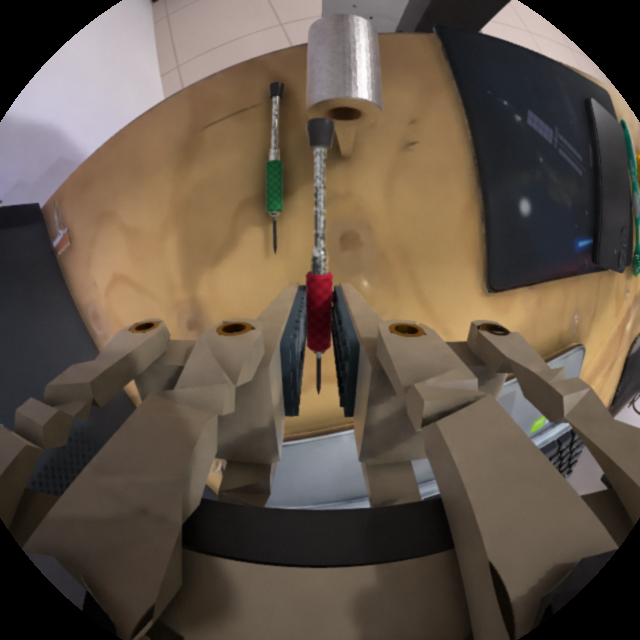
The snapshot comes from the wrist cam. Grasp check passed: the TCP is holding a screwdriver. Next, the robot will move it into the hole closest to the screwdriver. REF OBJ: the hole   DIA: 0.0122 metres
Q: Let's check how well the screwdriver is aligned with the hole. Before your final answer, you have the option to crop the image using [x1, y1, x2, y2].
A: [260, 100, 400, 240]
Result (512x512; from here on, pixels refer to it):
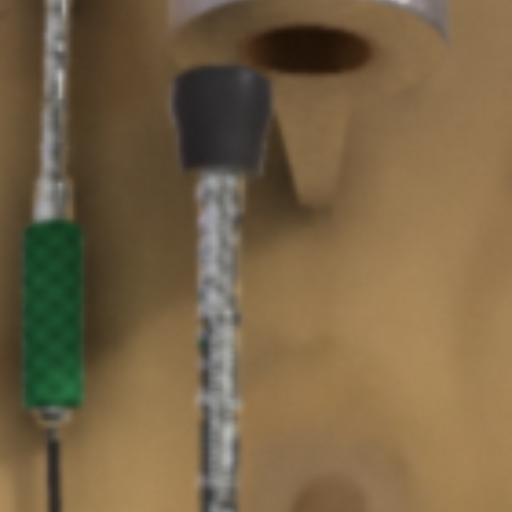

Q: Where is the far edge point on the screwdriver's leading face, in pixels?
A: [224, 92]

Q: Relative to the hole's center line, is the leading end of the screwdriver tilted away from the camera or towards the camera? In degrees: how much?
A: Towards, 4°

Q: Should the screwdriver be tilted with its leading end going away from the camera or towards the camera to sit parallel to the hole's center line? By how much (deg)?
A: Away, 4°

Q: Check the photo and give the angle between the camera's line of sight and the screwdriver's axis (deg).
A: 70°

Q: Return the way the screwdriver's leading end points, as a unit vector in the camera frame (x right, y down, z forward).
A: [0.01, -0.91, -0.41]

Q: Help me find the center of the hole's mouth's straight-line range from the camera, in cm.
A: 10.2 cm

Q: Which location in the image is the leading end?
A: [221, 77]

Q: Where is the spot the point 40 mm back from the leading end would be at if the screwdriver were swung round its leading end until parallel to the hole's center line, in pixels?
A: [218, 489]

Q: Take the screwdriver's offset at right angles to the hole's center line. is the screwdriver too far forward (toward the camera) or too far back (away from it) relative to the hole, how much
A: too far forward, 5.6 mm

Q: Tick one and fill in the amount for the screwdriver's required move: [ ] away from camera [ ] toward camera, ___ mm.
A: Away from camera, 5.6 mm

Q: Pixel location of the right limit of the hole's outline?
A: [372, 54]

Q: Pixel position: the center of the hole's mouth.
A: [309, 51]

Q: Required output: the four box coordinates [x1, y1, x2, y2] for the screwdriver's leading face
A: [171, 61, 272, 92]

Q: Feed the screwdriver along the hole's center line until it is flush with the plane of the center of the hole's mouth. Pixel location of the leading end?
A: [222, 28]

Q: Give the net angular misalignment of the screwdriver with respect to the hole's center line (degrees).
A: 4°
